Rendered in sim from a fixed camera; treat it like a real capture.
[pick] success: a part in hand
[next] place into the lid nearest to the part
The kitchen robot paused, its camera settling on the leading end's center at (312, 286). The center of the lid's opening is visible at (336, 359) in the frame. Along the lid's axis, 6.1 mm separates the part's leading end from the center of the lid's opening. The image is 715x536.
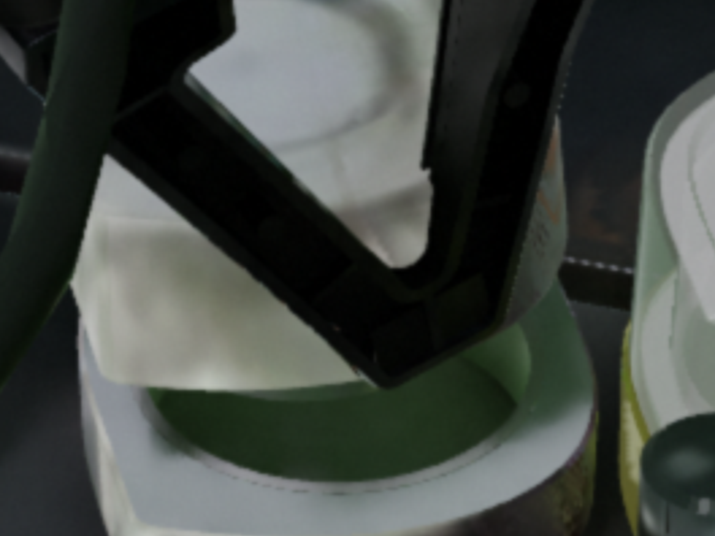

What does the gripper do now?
Tilt the part's tail end 3 degrees right, pivoting on its leading end. Move the part 2.4 mm right and 3.8 mm toward the camera. Then slide it straight in.
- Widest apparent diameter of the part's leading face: 363 px
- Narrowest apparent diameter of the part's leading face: 223 px
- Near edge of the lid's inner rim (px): (337, 481)
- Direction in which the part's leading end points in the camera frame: [0.05, 0.80, 0.59]
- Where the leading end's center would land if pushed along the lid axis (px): (312, 335)
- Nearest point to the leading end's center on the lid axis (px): (336, 310)
